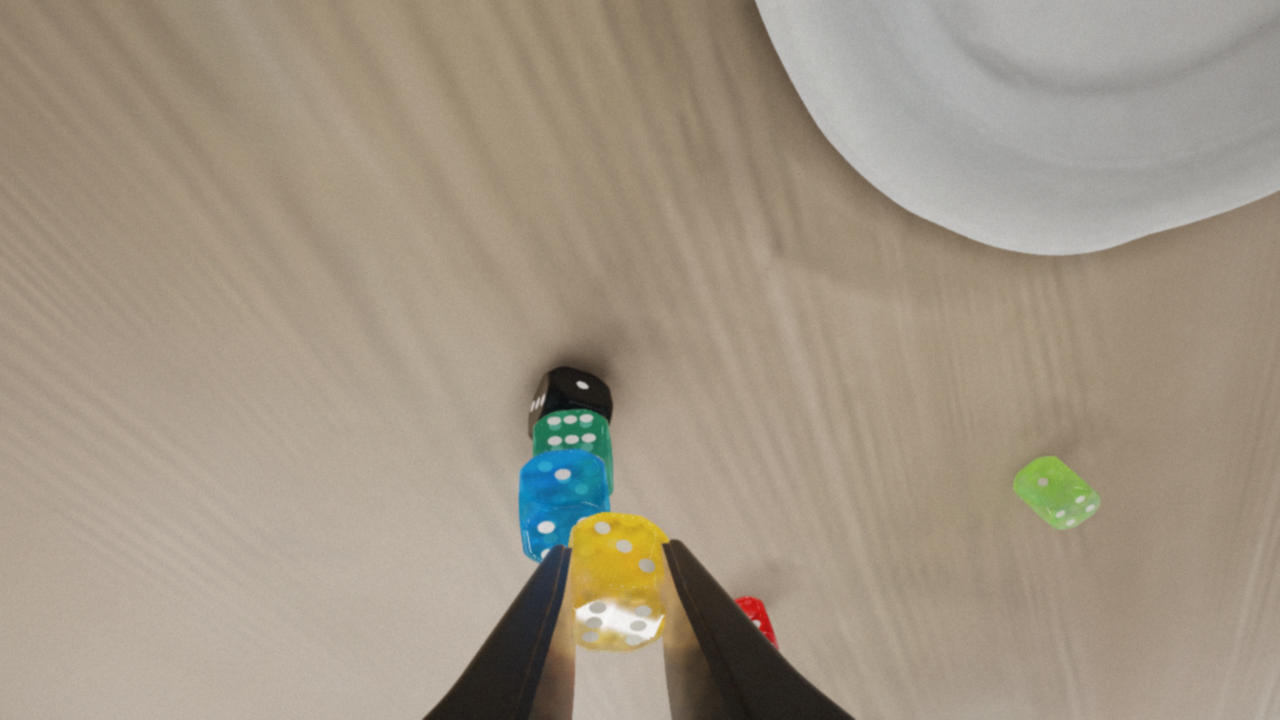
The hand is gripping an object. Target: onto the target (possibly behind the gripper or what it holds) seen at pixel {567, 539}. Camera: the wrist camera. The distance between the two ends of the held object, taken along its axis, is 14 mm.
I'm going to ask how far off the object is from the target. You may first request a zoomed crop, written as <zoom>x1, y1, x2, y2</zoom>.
<zoom>420, 350, 770, 700</zoom>
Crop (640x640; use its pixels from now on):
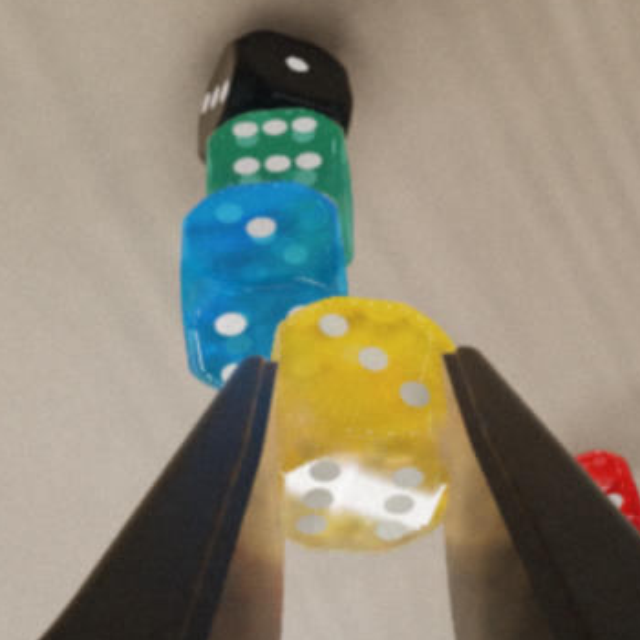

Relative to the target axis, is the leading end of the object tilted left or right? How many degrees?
5 deg right

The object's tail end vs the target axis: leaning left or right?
Left

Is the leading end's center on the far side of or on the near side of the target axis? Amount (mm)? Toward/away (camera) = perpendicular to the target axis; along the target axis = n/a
0.2 mm to the near side
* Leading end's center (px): (354, 352)
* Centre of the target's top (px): (269, 346)
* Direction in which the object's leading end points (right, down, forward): [-0.06, -0.50, 0.86]
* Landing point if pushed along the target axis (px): (351, 333)
